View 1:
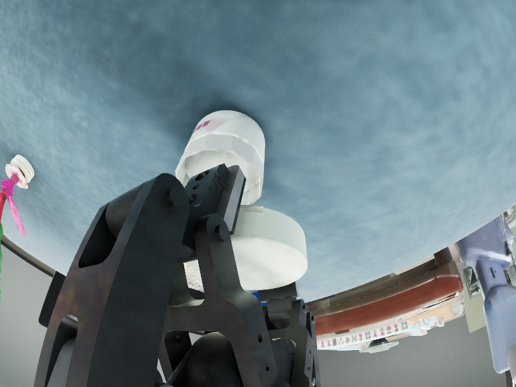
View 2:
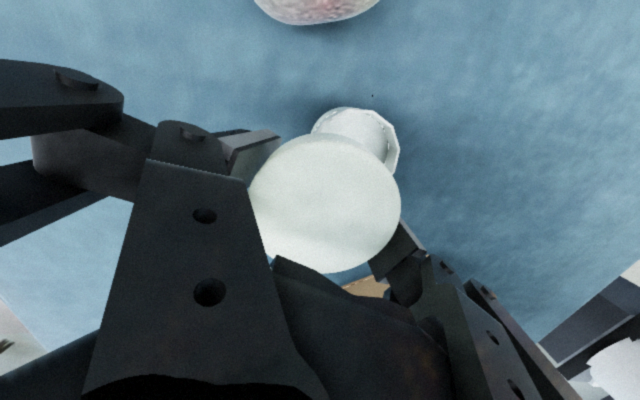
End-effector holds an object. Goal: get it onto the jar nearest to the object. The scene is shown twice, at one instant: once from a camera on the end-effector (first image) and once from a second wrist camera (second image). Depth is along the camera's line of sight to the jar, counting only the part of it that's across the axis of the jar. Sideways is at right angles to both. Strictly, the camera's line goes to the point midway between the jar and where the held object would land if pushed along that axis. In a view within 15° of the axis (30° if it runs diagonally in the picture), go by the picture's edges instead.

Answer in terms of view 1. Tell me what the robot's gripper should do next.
Shift the object 20.8 mm to the left. Then guide it straight on.
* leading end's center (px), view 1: [249, 240]
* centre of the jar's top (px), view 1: [218, 184]
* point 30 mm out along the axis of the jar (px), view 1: [208, 227]
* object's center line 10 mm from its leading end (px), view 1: [248, 258]
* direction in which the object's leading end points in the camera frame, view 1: [0.03, -0.72, 0.69]
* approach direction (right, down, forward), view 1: [0.05, -0.73, 0.68]
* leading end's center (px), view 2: [322, 199]
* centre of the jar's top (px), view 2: [353, 159]
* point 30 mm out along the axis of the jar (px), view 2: [367, 178]
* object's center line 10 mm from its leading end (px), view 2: [323, 211]
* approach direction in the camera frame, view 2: [-0.03, -0.46, 0.89]
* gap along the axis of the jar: 33.9 mm
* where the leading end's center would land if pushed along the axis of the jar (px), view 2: [319, 172]
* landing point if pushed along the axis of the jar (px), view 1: [253, 190]

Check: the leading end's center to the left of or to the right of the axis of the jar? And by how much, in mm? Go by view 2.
20.8 mm left

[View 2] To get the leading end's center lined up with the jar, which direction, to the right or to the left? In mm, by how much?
20.8 mm right
